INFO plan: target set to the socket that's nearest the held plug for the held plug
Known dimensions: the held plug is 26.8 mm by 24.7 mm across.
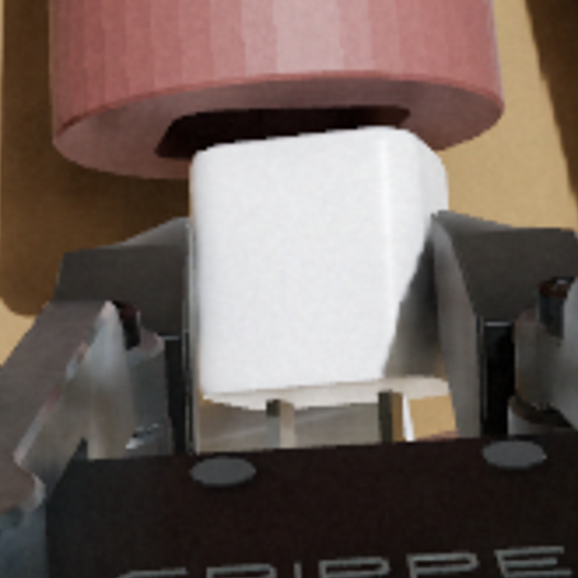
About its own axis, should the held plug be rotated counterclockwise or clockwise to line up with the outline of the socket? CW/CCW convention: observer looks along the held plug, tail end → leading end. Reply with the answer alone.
Clockwise
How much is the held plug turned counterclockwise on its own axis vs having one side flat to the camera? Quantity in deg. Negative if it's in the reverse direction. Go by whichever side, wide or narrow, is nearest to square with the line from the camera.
14
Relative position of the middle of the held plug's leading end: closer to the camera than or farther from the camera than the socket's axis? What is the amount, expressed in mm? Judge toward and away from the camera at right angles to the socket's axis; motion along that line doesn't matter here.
Closer, 6.3 mm
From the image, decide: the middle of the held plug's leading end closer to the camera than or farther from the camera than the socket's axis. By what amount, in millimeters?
Closer, 6.3 mm
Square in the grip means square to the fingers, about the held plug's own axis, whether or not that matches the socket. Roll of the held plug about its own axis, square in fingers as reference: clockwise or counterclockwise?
Counterclockwise
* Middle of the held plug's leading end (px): (318, 151)
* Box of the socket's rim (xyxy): [148, 104, 422, 161]
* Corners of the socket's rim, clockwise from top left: (178, 110), (422, 104), (369, 154), (148, 161)
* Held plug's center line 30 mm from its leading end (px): (335, 419)
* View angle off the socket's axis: 78°
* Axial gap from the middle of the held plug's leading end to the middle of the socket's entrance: 3.8 mm
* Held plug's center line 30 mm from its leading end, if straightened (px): (339, 419)
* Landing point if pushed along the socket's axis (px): (316, 119)
